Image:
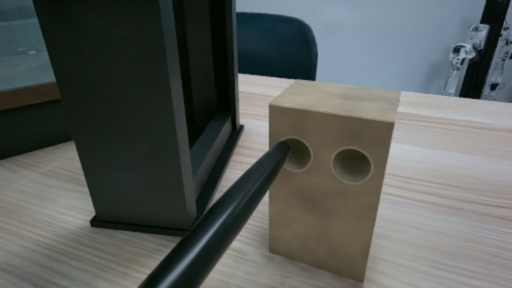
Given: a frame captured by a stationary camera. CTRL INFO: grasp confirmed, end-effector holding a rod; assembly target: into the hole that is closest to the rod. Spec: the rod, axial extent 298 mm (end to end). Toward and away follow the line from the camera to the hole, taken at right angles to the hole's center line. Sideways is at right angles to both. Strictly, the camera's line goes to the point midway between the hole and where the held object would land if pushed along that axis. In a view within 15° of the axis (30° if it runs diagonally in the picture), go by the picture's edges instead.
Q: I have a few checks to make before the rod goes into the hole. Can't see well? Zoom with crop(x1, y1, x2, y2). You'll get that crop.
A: crop(240, 80, 360, 200)
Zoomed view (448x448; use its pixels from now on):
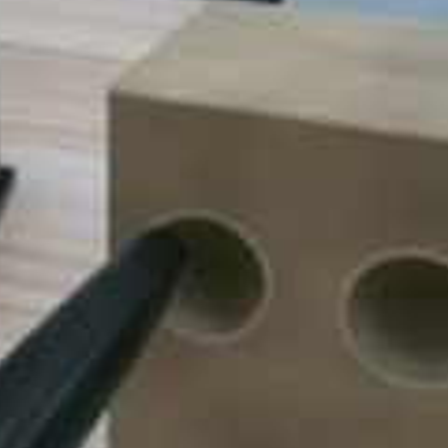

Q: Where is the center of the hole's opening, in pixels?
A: x=201, y=277

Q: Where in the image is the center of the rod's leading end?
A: x=168, y=249

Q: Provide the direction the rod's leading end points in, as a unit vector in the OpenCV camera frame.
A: [0.42, -0.42, 0.80]

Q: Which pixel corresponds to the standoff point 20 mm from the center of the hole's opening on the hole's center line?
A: x=139, y=362

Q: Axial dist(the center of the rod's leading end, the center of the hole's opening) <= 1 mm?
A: no

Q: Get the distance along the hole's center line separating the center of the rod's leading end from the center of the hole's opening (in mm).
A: 6 mm

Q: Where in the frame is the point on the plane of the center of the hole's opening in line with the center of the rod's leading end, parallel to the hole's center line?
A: x=187, y=226

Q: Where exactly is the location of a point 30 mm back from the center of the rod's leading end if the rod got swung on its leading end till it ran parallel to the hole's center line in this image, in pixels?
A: x=57, y=388

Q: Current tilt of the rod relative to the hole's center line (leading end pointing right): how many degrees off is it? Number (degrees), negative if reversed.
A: 0

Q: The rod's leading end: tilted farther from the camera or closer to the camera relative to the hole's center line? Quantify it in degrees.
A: 0°

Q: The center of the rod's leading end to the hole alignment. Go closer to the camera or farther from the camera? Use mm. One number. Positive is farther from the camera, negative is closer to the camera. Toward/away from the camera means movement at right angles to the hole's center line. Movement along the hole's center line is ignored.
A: 5

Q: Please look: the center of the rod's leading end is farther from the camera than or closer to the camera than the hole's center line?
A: closer
